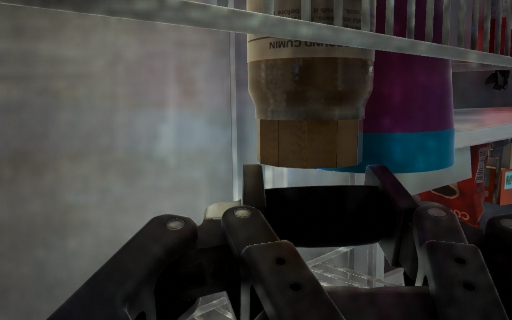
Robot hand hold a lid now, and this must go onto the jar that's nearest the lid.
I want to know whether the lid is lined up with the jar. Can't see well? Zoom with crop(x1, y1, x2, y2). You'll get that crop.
crop(210, 90, 410, 290)
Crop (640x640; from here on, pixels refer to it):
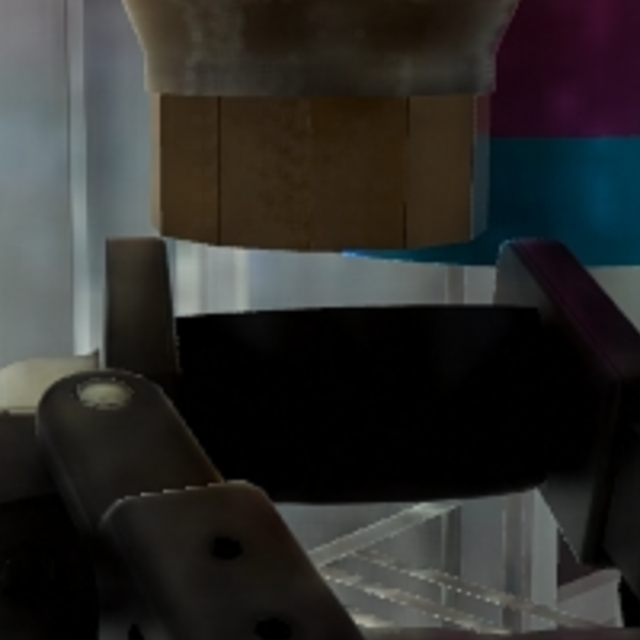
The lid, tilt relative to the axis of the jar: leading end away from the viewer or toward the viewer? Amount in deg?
15° away
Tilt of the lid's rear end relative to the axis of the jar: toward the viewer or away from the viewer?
Toward
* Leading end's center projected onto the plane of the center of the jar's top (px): (344, 228)
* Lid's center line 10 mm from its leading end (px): (346, 403)
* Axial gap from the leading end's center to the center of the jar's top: 10 mm
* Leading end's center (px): (343, 315)
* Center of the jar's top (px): (317, 227)
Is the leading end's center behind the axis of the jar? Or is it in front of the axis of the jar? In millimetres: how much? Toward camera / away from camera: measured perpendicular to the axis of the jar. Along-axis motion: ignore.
Can't tell exactly from this view: somewhere between 7 mm in front and 3 mm behind. I'd look again from closer, or from another side.
